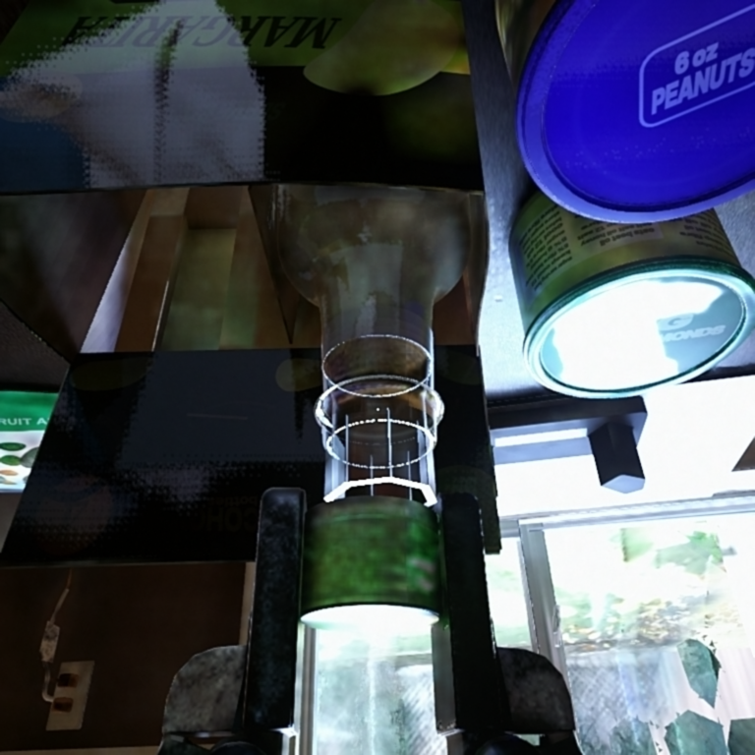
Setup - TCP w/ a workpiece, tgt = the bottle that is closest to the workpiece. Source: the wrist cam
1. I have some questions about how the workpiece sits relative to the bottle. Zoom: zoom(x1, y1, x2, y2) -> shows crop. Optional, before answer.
zoom(170, 440, 440, 710)
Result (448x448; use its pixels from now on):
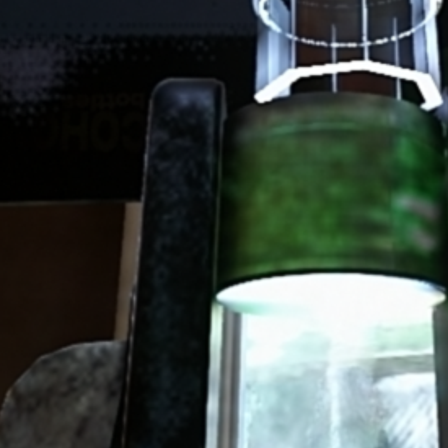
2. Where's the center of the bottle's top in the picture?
[350, 99]
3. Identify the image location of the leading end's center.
[330, 133]
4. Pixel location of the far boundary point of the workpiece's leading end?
[332, 168]
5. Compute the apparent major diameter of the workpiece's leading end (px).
228 px
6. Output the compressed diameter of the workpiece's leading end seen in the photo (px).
78 px
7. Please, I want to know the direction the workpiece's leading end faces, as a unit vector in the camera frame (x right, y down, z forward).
[-0.01, -0.84, 0.54]
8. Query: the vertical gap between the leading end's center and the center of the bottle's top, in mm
2.1 mm
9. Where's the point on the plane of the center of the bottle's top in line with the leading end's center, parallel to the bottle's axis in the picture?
[330, 115]
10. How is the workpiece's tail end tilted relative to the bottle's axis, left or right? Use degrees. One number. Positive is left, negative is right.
1
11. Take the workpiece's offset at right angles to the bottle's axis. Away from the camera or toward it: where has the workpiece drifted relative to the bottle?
Away from it
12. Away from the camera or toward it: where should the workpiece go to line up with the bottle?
Toward it
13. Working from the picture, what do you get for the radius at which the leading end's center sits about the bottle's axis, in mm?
5.2 mm
